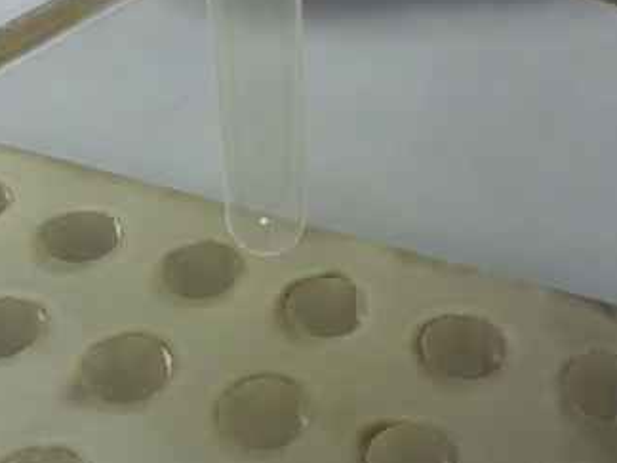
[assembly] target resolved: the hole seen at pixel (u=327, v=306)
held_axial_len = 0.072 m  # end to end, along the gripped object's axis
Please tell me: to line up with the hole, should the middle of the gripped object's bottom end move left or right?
right

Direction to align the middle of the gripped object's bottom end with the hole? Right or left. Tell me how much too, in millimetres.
right, 8.5 mm

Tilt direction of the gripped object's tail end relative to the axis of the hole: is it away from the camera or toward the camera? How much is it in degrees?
away, 8°

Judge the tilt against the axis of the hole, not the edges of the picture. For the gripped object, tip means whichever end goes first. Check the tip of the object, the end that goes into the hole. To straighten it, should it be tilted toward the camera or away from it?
Away from it

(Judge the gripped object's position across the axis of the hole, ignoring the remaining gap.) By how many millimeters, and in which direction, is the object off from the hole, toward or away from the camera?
4.7 mm away from the camera

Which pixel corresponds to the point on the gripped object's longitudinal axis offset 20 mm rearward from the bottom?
[261, 122]

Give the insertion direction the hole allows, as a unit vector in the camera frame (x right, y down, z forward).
[-0.01, 0.65, 0.76]

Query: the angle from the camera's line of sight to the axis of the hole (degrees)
44°

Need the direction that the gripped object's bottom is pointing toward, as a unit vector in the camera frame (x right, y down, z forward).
[0.01, 0.75, 0.66]

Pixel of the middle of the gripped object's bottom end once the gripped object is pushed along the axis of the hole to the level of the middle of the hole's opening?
[270, 285]
